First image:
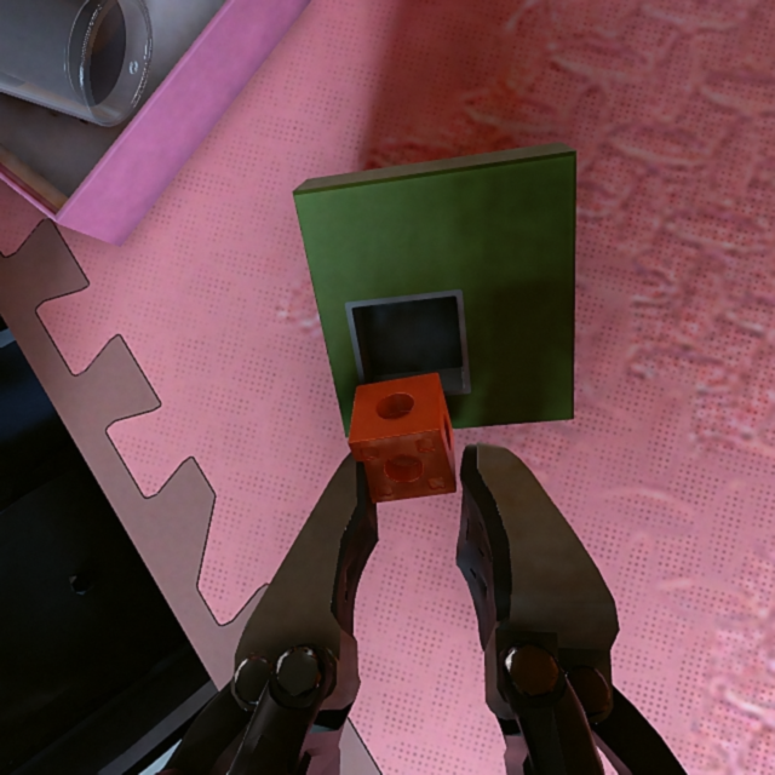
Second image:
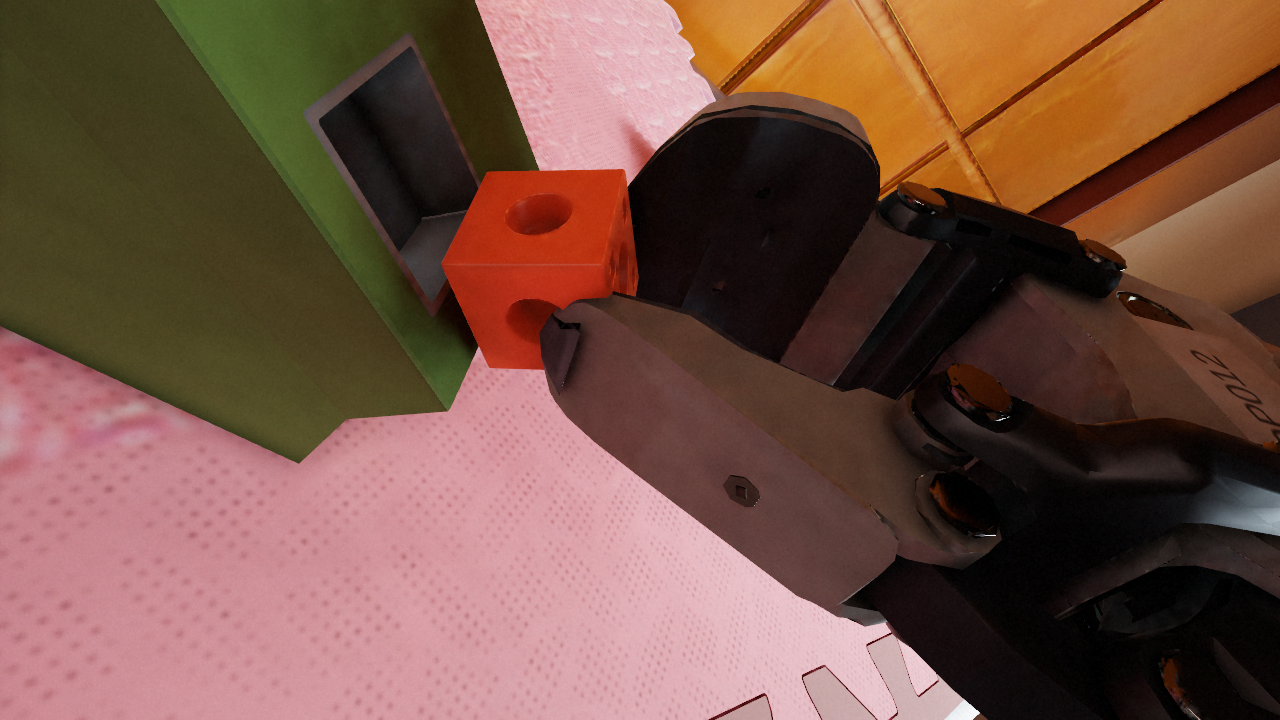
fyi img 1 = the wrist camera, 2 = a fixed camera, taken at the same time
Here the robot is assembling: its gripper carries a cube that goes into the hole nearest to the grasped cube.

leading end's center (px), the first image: (406, 410)
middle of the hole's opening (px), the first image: (409, 349)
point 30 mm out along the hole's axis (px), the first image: (403, 416)
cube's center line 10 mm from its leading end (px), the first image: (405, 438)
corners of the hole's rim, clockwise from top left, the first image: (351, 307), (456, 295), (465, 389), (368, 398)
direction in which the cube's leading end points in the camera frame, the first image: [0.05, -0.62, 0.78]
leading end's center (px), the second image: (487, 271)
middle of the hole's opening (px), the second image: (421, 174)
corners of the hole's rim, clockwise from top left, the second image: (317, 120), (411, 44), (487, 208), (431, 304)
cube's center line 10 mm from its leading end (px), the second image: (555, 271)
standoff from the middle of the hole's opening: 3.7 mm
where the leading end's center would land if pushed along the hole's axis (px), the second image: (463, 274)
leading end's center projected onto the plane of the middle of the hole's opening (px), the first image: (406, 402)
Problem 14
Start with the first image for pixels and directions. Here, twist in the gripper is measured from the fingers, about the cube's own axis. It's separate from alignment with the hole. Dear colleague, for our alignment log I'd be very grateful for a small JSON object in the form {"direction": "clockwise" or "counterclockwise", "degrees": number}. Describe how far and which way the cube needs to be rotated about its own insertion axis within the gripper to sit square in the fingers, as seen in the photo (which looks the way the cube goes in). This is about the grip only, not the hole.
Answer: {"direction": "clockwise", "degrees": 9}
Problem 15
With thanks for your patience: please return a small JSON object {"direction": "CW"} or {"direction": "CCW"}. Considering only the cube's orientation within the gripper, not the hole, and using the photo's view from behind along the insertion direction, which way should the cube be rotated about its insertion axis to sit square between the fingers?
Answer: {"direction": "CW"}
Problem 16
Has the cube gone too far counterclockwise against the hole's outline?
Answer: Yes
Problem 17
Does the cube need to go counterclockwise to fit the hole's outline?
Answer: No
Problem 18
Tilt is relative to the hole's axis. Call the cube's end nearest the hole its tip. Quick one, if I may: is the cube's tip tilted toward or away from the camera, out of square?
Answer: Toward
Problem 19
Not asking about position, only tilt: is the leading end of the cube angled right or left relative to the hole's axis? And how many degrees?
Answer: 2 degrees left
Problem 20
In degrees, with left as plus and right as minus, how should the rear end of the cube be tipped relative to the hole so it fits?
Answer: +2°
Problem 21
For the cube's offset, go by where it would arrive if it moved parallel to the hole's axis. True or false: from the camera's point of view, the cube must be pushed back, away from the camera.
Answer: False
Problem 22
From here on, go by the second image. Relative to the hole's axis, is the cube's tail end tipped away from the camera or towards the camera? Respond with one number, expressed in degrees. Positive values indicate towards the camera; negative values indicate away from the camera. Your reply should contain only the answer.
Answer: -4
